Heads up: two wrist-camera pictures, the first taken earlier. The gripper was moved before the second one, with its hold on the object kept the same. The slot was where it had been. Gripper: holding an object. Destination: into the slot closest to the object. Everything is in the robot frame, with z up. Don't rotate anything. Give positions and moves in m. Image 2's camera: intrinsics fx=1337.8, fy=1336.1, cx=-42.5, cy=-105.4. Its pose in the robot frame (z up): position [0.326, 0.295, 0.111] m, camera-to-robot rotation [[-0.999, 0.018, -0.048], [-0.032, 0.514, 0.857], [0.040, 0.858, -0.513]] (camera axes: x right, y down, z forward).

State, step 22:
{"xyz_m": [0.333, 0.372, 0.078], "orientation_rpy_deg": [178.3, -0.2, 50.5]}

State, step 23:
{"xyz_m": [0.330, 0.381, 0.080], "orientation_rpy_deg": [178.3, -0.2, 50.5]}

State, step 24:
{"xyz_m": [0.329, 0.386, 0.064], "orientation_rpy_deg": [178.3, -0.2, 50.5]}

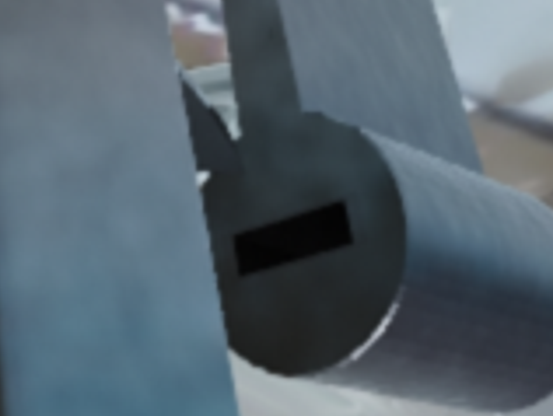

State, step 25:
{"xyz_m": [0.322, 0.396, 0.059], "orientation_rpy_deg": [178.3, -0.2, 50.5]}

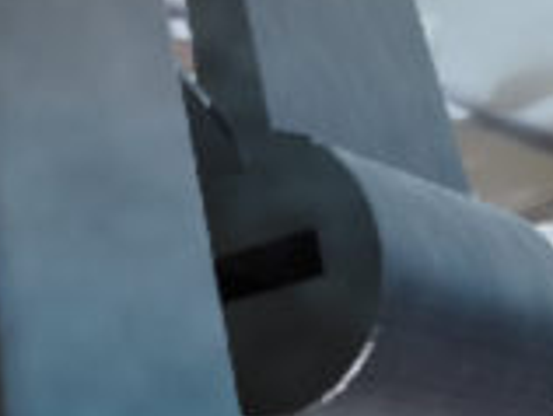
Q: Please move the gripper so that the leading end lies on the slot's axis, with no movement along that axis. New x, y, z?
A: [0.325, 0.400, 0.066]
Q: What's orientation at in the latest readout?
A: [178.3, -0.2, 50.5]
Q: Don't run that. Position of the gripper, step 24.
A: [0.329, 0.386, 0.064]
